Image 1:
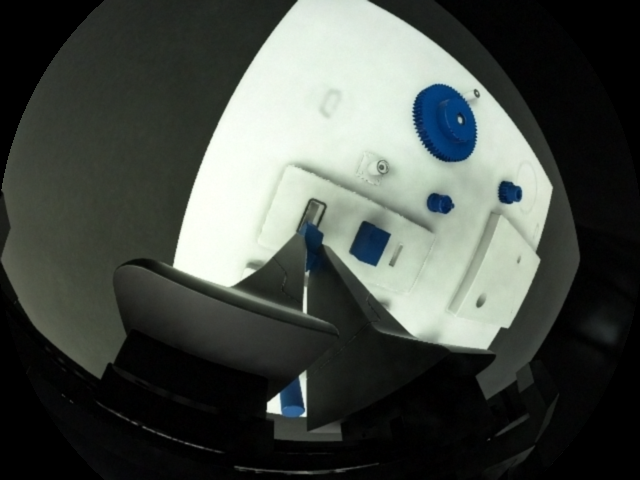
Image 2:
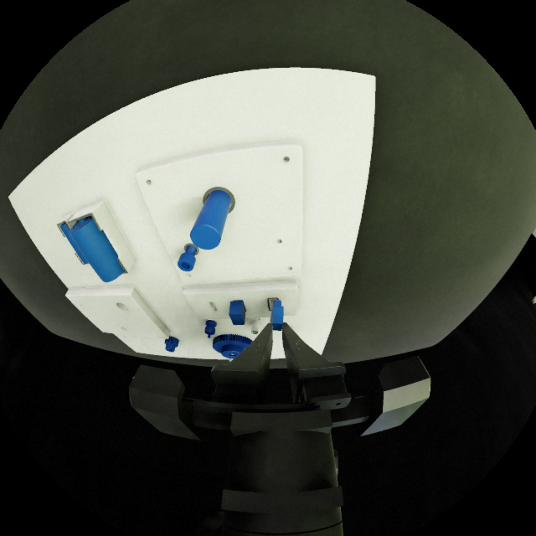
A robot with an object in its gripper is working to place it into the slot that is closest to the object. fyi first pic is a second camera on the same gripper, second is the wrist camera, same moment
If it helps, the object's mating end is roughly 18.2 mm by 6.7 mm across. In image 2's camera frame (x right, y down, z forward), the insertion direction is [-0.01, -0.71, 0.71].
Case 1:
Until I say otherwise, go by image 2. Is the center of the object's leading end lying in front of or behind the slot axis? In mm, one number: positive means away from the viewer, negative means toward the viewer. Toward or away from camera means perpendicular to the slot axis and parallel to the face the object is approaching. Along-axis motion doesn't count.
-9.8

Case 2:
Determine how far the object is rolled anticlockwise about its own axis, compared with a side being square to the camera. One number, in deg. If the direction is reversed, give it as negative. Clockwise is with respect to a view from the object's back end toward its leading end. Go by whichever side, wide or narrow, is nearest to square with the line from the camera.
-11

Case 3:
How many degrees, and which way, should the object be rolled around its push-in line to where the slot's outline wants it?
12° counterclockwise.

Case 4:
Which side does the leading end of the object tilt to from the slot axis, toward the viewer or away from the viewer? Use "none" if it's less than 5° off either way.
Away

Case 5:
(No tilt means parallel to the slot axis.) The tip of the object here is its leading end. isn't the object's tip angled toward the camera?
no
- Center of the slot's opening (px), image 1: [311, 219]
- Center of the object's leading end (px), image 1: [302, 236]
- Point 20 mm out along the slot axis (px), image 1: [317, 225]
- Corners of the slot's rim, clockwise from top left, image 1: [312, 201], [323, 206], [310, 236], [299, 232]
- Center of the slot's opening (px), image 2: [273, 304]
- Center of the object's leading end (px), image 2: [276, 306]
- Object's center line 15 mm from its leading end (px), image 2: [276, 318]
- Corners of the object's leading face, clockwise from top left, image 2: [274, 299], [281, 300], [278, 313], [271, 313]
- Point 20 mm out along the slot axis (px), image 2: [274, 321]
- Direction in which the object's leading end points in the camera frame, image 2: [0.00, -0.54, 0.84]
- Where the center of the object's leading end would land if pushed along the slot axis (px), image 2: [275, 298]
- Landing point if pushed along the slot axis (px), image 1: [300, 232]

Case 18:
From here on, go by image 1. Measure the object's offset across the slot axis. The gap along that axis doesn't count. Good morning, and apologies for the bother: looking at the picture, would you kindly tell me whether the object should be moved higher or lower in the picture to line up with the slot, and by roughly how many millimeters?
Higher, by 7.7 mm

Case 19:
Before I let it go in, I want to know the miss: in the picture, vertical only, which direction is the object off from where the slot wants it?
Down
